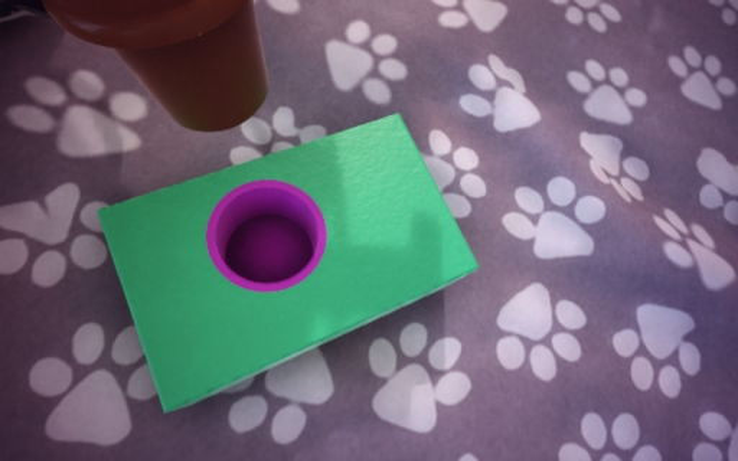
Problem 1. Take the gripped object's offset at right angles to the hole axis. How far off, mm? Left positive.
5.1 mm
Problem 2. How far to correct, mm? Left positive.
-5.1 mm
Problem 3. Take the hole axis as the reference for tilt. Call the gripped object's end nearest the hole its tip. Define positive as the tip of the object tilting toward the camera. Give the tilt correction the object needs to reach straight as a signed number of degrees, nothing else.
-8
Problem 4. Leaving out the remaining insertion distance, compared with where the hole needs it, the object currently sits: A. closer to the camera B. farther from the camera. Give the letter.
B
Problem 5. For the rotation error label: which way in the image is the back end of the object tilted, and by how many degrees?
Left, 10°
